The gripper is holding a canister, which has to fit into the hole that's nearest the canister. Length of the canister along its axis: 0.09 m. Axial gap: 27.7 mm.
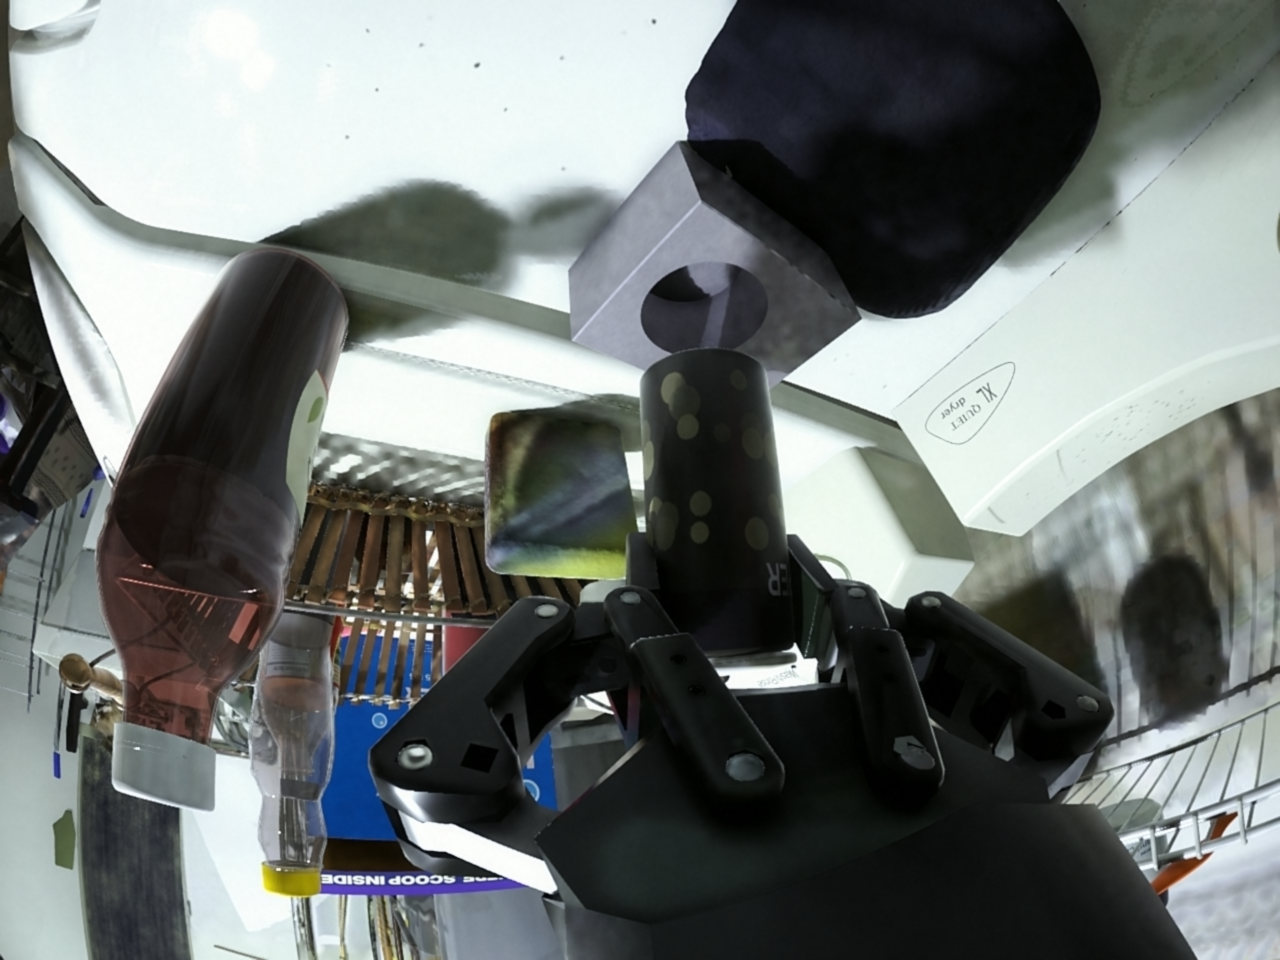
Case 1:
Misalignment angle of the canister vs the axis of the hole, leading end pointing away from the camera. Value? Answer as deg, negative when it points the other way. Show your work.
If it were straight, the canister would be seen about 50° from end-on
It's seen about 64° from end-on
Its rear end leans 64 - 50 = 14° farther from the camera, so its leading end points closer to the camera
Answer: -14

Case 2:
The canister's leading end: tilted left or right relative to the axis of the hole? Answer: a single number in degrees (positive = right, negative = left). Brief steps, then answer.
Leading end at (702, 375)
50 mm back along its center line: (718, 530)
If it were straight, that would be at (734, 514)
The difference has a component of 19.7 px left
At about 3.54 px/mm, that's 19.7 / 3.54 = 5.6 mm
Its rear end leans asin(5.6 / 50) = 6° that way, so its leading end points right
Answer: 6

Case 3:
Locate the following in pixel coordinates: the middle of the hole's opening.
(705, 313)

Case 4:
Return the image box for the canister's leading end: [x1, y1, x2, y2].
[640, 344, 763, 401]

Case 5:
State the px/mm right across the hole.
2.8

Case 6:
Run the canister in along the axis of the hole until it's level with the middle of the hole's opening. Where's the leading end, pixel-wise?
(687, 317)

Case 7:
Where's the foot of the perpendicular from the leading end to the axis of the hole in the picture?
(721, 371)
